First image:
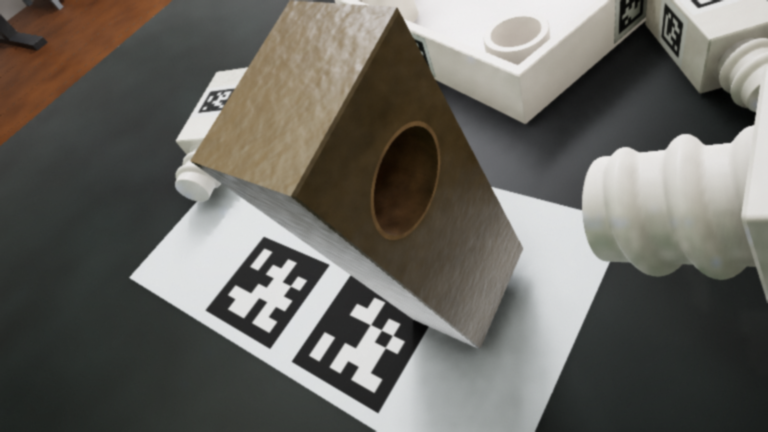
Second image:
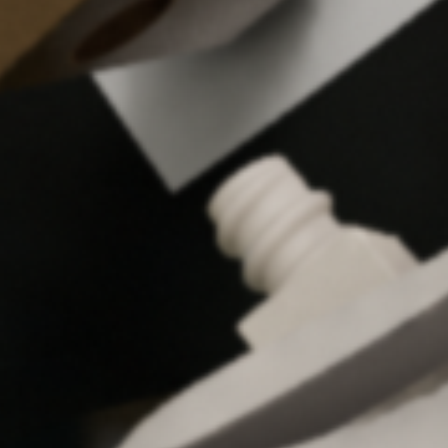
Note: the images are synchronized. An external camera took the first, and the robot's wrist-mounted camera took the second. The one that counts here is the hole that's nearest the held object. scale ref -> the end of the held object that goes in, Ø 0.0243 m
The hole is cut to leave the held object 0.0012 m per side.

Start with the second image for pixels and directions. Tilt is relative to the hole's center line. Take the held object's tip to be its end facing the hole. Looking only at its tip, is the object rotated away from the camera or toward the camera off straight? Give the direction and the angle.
Away from the camera, 20°
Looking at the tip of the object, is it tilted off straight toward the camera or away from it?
Away
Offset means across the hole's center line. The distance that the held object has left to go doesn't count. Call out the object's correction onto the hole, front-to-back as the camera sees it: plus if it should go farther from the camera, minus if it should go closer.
+4.9 mm
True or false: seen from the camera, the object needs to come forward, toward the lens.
False
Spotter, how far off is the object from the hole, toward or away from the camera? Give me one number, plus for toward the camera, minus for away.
+4.9 mm
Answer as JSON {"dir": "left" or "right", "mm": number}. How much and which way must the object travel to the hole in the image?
{"dir": "left", "mm": 2.1}
